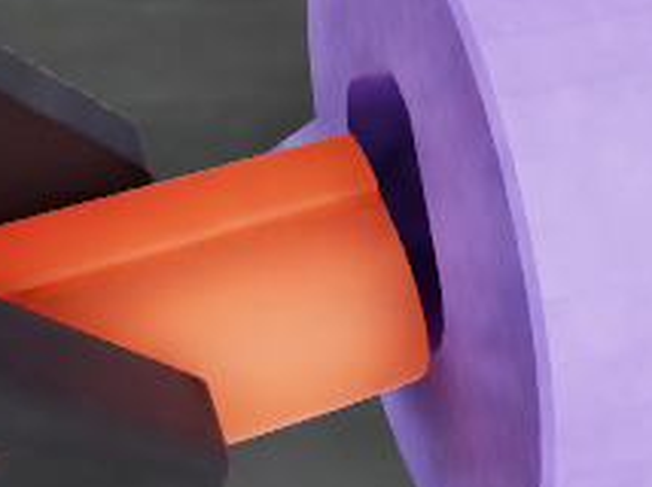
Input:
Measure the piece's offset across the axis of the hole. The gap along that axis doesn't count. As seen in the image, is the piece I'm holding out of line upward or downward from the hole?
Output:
downward
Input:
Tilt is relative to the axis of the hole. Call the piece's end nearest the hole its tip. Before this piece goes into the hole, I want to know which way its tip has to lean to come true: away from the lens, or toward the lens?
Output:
Toward the lens
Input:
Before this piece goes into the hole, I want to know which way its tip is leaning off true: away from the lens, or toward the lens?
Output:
Away from the lens
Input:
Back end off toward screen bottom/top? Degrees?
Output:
Toward screen bottom, 4°
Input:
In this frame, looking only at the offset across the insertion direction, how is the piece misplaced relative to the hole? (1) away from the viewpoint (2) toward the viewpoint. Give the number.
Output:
1
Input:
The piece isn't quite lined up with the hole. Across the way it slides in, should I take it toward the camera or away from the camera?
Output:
toward
